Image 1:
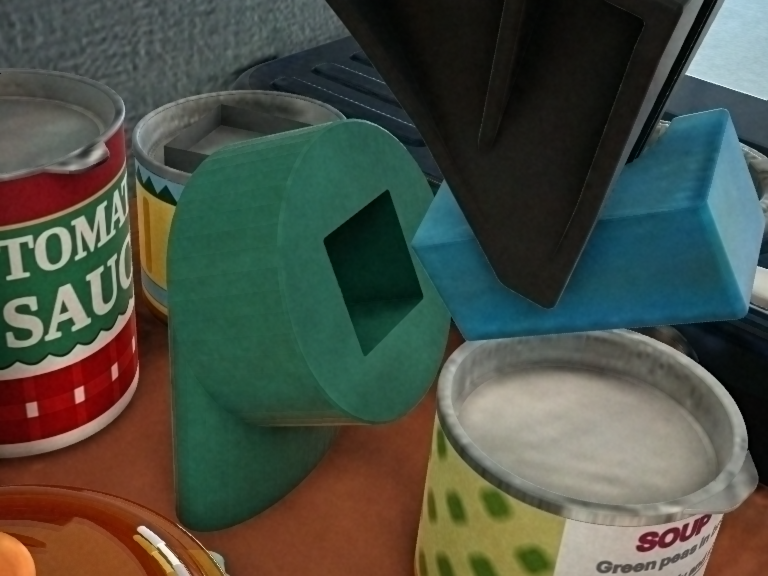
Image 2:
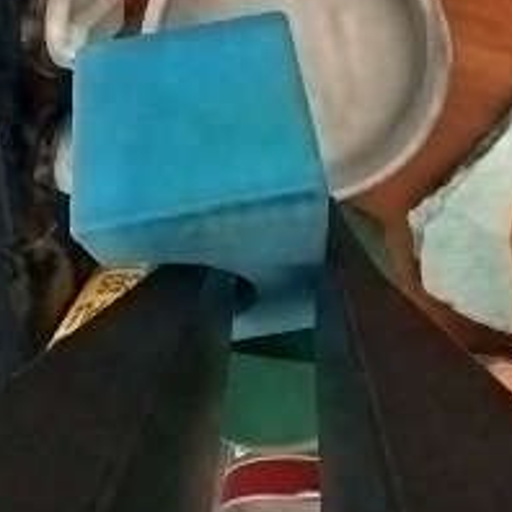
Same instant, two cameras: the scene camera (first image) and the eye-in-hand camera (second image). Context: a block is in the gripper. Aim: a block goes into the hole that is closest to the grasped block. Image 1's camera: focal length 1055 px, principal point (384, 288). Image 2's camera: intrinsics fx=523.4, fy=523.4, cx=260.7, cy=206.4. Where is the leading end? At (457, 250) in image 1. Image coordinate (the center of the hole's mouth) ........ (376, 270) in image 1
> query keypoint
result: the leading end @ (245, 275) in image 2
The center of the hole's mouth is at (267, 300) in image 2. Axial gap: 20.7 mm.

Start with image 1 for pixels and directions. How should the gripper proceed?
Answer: Roll the block 17 degrees clockwise, as seen from its tail end. Shift the block 2.4 mm down in the image and 2.4 mm towards the camera. Then slide it straight in.

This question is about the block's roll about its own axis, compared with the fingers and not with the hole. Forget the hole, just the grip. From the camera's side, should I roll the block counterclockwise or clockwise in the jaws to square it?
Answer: clockwise

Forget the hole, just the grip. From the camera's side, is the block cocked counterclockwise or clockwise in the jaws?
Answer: counterclockwise
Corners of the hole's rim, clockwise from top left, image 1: (322, 239), (388, 188), (424, 297), (364, 357)
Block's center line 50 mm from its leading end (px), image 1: (674, 220)
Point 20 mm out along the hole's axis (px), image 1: (450, 262)
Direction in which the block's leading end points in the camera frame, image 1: [-0.82, 0.10, 0.56]
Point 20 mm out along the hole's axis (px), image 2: (260, 273)
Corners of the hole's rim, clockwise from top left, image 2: (221, 243), (331, 255), (320, 364), (199, 347)
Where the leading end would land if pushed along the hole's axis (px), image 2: (255, 303)
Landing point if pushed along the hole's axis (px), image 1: (381, 259)
